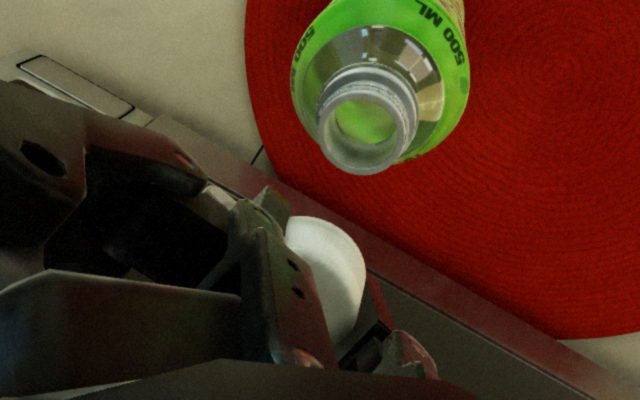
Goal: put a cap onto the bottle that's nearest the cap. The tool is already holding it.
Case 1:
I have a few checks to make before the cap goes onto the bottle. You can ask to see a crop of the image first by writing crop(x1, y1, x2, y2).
crop(160, 0, 490, 330)
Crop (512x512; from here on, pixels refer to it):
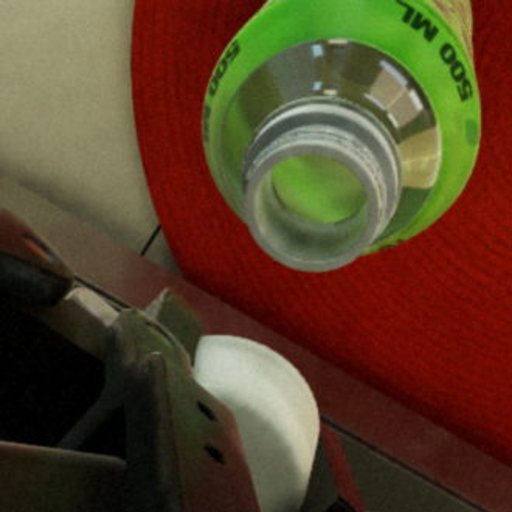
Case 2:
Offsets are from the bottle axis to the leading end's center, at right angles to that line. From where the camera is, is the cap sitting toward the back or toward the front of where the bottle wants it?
back
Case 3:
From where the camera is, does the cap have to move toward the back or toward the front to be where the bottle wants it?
front
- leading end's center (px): (228, 414)
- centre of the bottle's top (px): (310, 210)
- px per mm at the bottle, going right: 5.4
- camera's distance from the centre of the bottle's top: 18.2 cm
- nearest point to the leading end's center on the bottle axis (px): (280, 294)
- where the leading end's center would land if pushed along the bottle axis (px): (265, 314)
